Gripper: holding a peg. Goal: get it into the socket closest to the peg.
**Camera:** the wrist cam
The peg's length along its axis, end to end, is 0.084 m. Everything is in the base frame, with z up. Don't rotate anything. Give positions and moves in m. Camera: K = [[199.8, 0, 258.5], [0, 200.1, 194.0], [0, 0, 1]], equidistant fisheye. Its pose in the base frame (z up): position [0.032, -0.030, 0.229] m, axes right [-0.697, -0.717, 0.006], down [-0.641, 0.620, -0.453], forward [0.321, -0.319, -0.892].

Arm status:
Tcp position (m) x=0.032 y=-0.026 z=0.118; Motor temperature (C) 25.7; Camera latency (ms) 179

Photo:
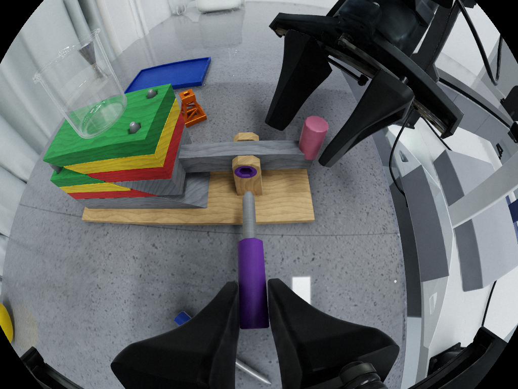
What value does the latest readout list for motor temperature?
25.7 C
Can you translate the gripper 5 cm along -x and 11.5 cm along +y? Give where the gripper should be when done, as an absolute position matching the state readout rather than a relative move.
x=-0.018 y=0.089 z=0.118
